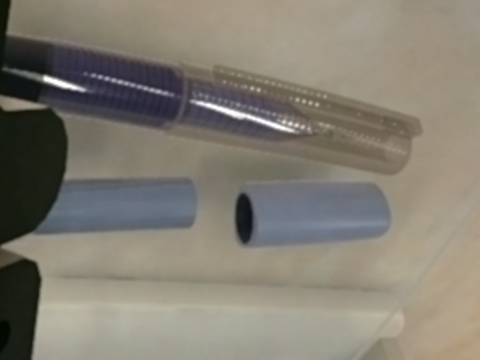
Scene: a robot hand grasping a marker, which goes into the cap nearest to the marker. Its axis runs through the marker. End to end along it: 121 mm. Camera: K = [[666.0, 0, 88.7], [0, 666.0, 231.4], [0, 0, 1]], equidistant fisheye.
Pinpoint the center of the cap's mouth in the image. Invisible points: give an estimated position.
[244, 218]

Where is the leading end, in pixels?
[186, 202]

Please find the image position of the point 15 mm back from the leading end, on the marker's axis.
[103, 205]

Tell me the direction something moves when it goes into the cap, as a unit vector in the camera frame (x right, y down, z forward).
[0.99, -0.05, 0.12]

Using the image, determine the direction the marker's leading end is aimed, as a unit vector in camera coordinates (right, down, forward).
[0.97, -0.04, 0.25]

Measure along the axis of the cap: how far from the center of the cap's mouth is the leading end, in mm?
13 mm

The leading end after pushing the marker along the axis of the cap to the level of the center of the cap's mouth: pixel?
[258, 199]

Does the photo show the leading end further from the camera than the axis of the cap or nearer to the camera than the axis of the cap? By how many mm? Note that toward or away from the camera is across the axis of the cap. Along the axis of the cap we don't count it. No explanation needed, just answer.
8 mm nearer

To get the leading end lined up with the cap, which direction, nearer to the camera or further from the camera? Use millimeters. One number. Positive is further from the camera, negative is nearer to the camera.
8

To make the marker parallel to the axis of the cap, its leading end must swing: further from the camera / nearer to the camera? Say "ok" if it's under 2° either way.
nearer

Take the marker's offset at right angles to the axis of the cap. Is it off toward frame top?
Yes

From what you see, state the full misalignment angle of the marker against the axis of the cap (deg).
7.3
